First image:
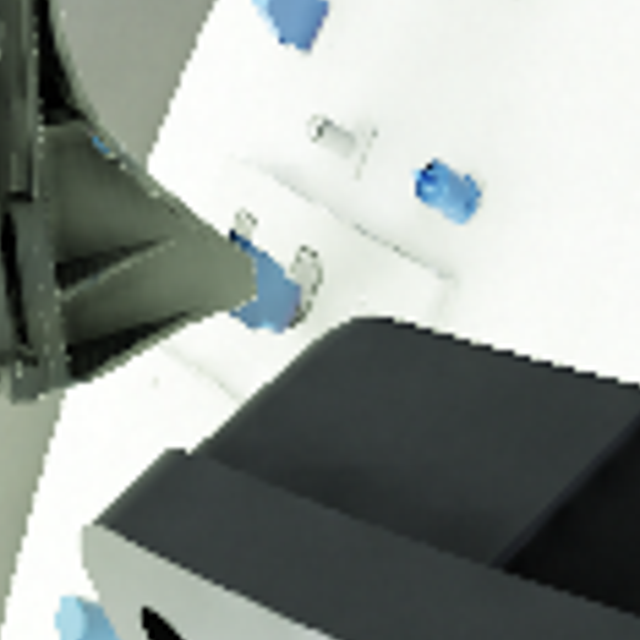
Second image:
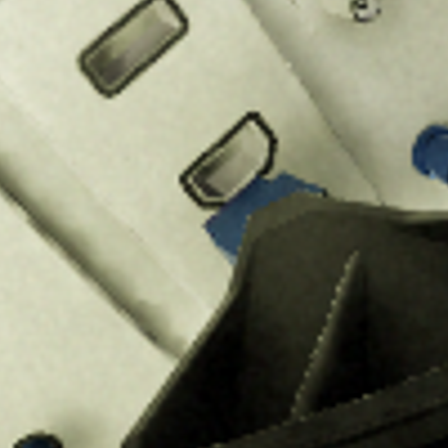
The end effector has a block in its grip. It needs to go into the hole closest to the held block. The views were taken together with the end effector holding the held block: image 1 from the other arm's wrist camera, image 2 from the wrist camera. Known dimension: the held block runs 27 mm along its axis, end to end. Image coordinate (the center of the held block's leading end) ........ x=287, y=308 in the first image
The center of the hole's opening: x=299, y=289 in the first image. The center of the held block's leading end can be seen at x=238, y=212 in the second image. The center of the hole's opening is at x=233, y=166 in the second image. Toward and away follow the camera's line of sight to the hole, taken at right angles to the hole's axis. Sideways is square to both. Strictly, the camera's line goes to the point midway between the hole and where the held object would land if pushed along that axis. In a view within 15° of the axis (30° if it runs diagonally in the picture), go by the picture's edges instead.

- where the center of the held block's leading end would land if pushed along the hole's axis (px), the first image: x=302, y=315
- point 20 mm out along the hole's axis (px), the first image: x=253, y=266
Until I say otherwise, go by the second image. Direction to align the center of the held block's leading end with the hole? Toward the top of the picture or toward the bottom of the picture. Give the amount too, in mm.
7 mm up
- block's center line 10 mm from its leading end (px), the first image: x=263, y=293
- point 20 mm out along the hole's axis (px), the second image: x=276, y=197
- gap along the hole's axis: 7 mm
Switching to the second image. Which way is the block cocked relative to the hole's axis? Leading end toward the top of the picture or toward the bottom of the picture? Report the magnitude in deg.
6 degrees down
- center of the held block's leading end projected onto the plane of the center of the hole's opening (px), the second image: x=225, y=201
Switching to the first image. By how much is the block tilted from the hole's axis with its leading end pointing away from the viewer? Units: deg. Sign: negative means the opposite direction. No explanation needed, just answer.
-3
